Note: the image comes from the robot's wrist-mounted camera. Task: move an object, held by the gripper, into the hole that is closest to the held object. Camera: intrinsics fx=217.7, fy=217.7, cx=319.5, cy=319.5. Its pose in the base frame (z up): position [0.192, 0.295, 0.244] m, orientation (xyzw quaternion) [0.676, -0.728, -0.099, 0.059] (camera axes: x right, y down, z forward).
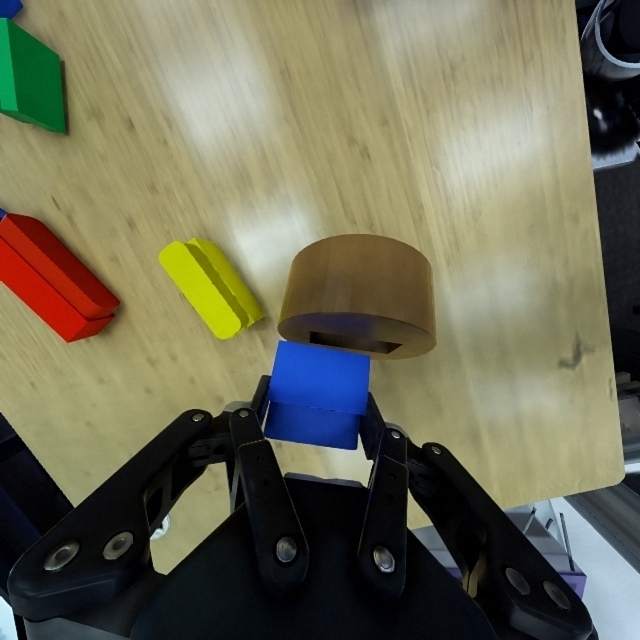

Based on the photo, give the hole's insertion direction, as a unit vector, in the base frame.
[0.81, -0.17, -0.56]
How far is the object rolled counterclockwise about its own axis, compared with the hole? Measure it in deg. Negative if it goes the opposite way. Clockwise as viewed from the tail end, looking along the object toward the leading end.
-5
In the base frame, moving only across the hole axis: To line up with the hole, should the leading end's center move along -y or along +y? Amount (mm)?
20.5 mm -y
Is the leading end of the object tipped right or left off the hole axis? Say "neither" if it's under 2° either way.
neither
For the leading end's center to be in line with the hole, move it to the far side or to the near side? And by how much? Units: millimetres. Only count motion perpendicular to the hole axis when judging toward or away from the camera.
Hard to tell from this view: probably between 7.0 mm to the near side and 4.0 mm to the far side. I'd look again from closer, or from another side.
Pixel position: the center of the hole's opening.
(351, 343)
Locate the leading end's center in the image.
(322, 352)
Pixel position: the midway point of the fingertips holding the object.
(315, 393)
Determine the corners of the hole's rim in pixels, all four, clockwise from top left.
(308, 330), (403, 344), (387, 354), (309, 342)
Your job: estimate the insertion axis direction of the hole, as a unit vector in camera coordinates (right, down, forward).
[0.14, -0.92, 0.36]
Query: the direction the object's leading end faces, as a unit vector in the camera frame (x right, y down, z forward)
[0.15, -0.93, 0.35]
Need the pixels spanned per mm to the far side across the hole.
0.4
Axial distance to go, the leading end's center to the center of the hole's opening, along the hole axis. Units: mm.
8.9 mm
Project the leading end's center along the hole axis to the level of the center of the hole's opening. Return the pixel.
(324, 340)
